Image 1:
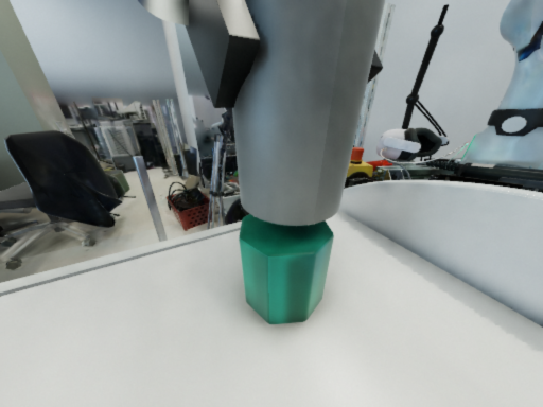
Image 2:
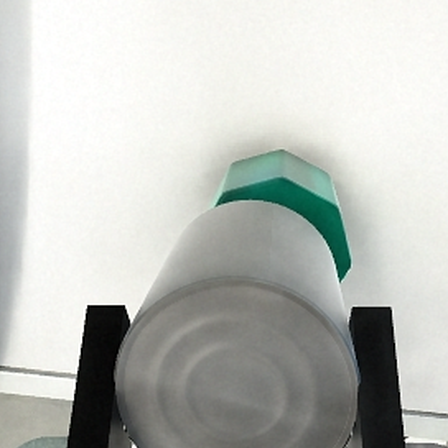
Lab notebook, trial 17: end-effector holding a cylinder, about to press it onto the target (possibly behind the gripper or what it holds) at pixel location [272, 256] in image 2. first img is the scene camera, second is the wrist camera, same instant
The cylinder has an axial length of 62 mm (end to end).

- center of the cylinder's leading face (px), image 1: (289, 199)
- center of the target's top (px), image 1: (284, 224)
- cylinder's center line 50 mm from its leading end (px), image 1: (297, 59)
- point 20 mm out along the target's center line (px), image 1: (285, 181)
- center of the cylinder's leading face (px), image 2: (250, 284)
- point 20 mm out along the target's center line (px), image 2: (271, 283)
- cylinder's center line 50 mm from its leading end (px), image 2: (239, 367)
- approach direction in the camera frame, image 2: [0.07, -0.42, 0.91]
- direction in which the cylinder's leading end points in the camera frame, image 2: [0.07, -0.39, 0.92]
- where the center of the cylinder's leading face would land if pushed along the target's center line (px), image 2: (251, 272)
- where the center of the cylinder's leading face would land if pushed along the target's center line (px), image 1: (288, 216)
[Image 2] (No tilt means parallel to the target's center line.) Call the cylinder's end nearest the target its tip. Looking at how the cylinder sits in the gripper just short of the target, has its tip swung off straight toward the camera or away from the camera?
Its tip has swung 1.6° away from the camera.
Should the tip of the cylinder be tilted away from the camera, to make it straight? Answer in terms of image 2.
No
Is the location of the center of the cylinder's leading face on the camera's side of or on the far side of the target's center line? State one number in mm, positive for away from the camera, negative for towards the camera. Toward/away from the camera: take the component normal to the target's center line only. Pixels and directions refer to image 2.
4.7
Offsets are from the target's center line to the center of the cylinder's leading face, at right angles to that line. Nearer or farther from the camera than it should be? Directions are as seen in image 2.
farther
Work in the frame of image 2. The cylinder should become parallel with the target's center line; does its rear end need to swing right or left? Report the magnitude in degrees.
right, 0.3 deg
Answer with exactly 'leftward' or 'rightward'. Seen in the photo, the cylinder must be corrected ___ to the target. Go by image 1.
leftward
